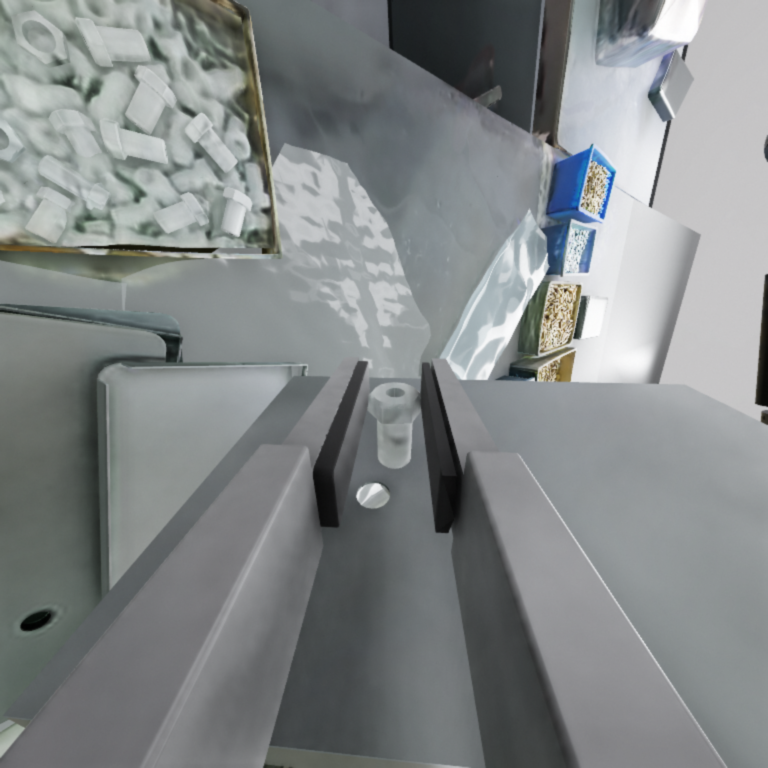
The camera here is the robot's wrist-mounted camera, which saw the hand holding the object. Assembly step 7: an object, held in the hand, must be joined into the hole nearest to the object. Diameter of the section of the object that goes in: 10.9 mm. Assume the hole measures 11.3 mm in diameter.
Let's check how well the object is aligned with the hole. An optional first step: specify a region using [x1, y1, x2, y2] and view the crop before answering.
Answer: [280, 350, 450, 520]
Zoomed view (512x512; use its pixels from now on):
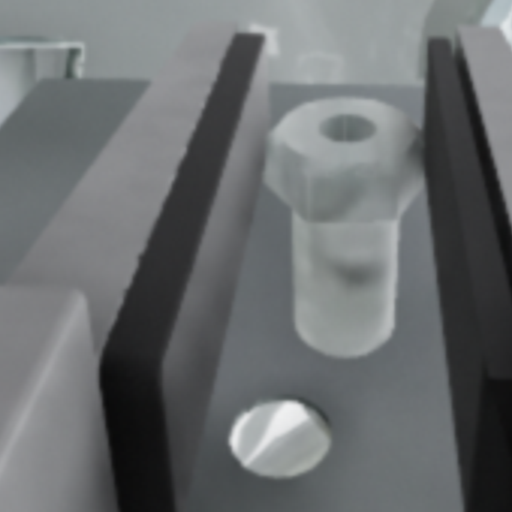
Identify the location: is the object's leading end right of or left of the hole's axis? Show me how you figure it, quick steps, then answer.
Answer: Leading end at (344, 325), hole at (281, 434)
Gap along the axis ≈ 11.4 mm
Pushed straight in, it lands at (343, 400)
Its miss has a component of 62.6 px right
Scale that way ≈ 8.68 px/mm
Offset = 62.6 / 8.68 = 7.2 mm
Final answer: right
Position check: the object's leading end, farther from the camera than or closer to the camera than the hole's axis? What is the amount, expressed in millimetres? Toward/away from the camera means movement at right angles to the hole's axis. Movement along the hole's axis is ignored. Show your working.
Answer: Leading end at (344, 325), hole at (281, 434)
Gap along the axis ≈ 11.4 mm
Pushed straight in, it lands at (343, 400)
Its miss has a component of 33.8 px farther from the camera
Scale that way ≈ 6.89 px/mm
Offset = 33.8 / 6.89 = 4.9 mm
Final answer: farther, 4.9 mm
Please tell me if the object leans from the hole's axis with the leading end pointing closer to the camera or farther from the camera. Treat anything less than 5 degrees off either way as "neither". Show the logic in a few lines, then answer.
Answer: Leading end at (344, 325)
20 mm back along its center line: (346, 171)
If it were straight, that would be at (345, 172)
The difference has a component of 0.2 px farther from the camera
At about 5.25 px/mm, that's 0.2 / 5.25 = 0.0 mm
Its tail end leans asin(0.0 / 20) = 0° that way
Final answer: neither
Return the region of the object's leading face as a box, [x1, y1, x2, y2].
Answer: [294, 292, 393, 361]
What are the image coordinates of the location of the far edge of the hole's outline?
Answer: (282, 395)
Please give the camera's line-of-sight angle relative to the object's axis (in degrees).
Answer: 48 degrees
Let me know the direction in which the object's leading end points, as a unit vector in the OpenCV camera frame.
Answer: [0.00, 0.89, 0.45]
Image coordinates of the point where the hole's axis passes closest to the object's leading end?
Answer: (278, 358)
